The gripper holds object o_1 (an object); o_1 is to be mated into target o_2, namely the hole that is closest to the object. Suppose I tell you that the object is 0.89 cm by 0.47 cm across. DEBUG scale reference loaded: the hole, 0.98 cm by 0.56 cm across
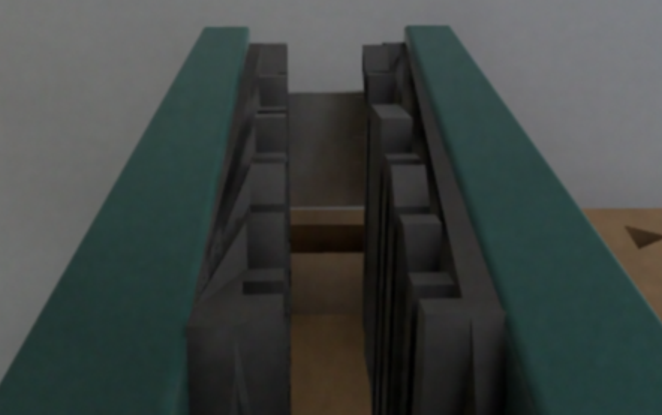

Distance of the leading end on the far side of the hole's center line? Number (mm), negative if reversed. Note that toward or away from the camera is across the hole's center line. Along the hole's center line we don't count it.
-2

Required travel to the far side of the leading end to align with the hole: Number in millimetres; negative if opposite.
2

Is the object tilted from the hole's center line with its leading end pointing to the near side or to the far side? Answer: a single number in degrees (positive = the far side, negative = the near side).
9

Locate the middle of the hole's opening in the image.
(322, 238)

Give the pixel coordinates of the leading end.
(322, 192)

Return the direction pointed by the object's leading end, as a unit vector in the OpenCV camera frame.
[0.00, 0.79, 0.61]

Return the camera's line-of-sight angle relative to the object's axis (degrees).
51°

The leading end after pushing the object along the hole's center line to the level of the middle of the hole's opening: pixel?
(321, 250)

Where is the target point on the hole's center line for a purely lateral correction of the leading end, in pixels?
(323, 181)
